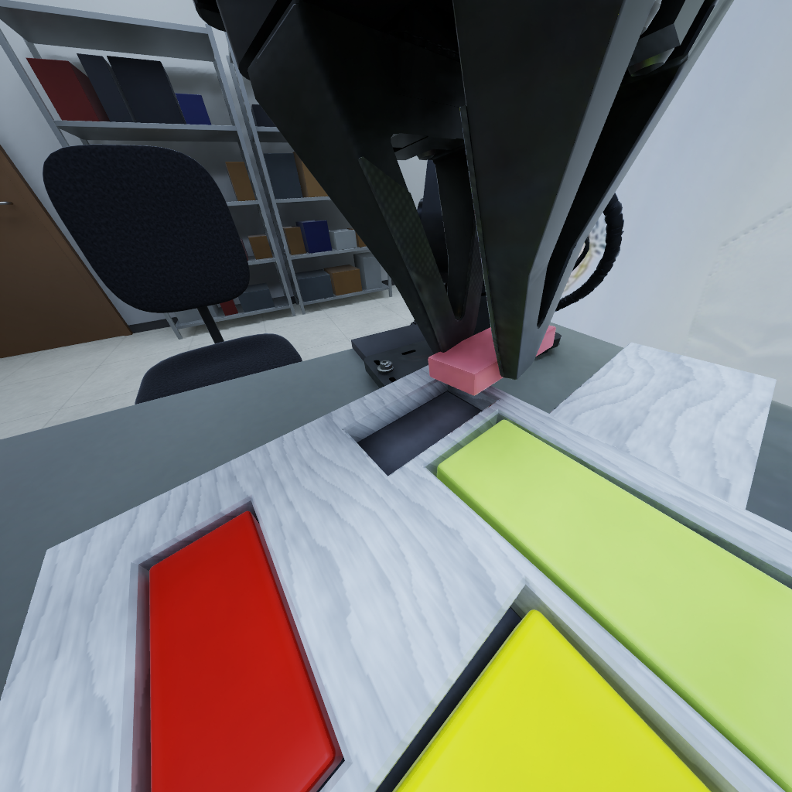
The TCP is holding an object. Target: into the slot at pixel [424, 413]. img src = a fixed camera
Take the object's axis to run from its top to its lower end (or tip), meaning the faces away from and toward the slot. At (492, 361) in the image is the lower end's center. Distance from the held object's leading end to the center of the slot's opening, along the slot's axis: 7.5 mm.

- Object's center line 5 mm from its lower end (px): (493, 348)
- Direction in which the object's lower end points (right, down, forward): [0.15, 0.84, 0.53]
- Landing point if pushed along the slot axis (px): (489, 379)
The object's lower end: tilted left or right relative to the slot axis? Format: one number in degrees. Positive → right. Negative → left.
6
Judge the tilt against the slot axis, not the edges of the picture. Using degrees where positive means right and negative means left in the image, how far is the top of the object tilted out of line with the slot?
-6°
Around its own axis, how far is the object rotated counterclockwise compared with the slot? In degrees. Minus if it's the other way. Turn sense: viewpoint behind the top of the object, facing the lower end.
-1
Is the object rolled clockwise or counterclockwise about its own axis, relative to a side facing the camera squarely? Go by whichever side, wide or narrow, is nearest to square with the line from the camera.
Clockwise
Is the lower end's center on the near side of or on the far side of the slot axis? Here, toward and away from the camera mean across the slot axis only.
Far side
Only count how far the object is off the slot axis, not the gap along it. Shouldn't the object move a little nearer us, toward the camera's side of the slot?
Yes
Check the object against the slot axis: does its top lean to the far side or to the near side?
Far side
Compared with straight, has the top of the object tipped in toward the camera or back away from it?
It has tipped 3 degrees back away from the camera.
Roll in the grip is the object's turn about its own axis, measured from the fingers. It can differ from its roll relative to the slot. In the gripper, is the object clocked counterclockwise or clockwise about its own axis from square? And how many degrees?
10° clockwise
